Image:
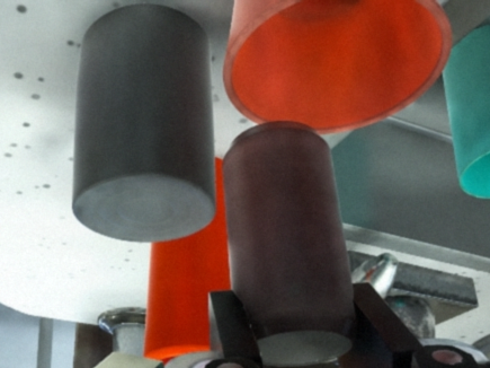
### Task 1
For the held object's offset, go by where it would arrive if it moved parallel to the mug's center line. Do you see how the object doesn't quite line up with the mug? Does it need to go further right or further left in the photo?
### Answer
It needs to go further right.
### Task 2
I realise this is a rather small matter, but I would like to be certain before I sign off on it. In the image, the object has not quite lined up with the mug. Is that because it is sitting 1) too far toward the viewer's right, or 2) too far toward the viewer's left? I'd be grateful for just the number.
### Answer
2
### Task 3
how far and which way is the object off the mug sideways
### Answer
17.3 mm left
